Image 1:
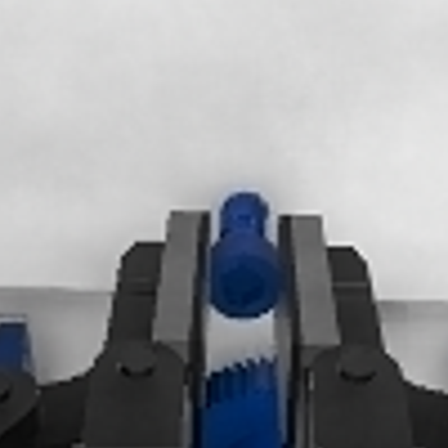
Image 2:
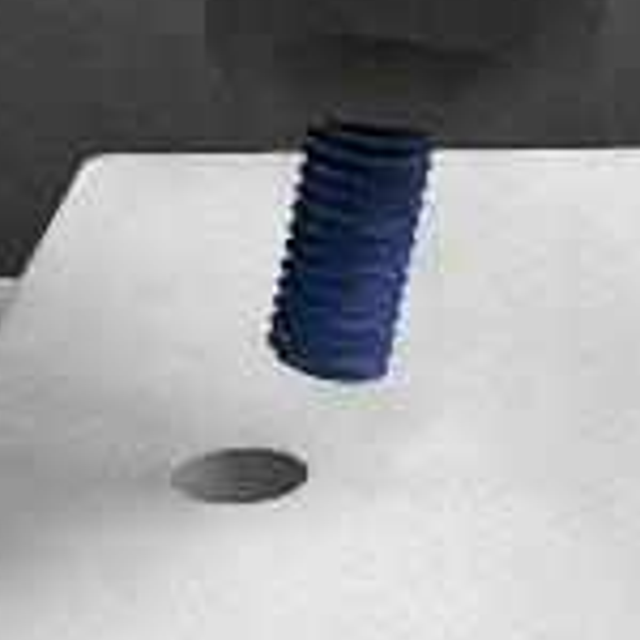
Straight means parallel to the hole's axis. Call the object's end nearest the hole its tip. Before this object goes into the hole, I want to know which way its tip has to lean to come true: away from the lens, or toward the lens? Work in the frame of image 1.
Toward the lens
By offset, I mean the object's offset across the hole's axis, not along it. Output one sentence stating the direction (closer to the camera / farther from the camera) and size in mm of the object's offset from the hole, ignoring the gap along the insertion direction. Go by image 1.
The object is 6 mm closer to the camera.
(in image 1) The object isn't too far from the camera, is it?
No, it isn't.
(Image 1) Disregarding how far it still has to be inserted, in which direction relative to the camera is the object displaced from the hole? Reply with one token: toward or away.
toward
